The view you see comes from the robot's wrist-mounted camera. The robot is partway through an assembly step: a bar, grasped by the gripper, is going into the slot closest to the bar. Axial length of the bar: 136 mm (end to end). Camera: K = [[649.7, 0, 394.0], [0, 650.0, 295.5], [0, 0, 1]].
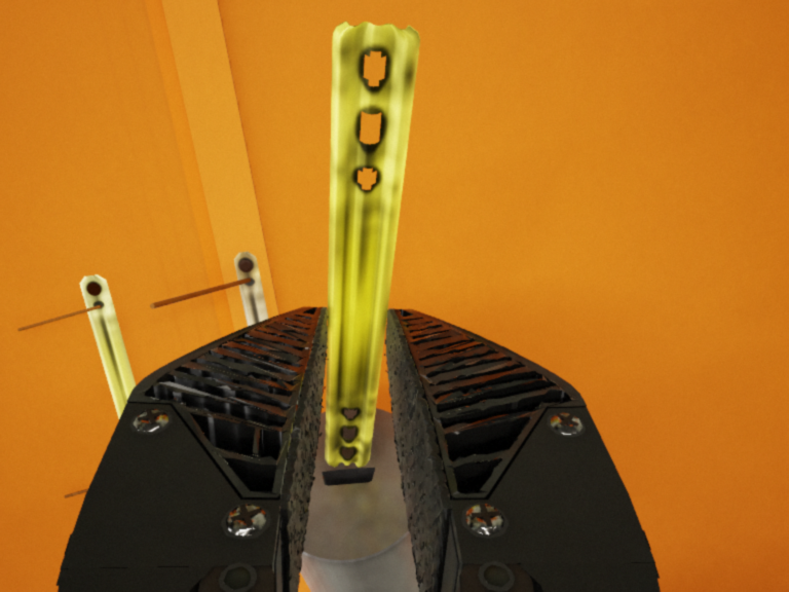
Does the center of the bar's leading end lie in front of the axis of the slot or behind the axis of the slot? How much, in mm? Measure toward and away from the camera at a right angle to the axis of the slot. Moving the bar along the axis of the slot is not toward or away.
2.0 mm behind

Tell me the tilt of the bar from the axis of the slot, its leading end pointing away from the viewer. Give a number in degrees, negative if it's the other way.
4

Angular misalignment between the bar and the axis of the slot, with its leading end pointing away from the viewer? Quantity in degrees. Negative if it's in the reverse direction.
4

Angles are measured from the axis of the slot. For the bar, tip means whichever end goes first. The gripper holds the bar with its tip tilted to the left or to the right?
The tip is tilted to the left.
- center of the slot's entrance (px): (348, 476)
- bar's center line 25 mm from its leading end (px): (350, 420)
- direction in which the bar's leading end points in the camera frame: [-0.09, 0.67, 0.73]
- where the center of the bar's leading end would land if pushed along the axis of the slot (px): (348, 470)
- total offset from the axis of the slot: 2.1 mm
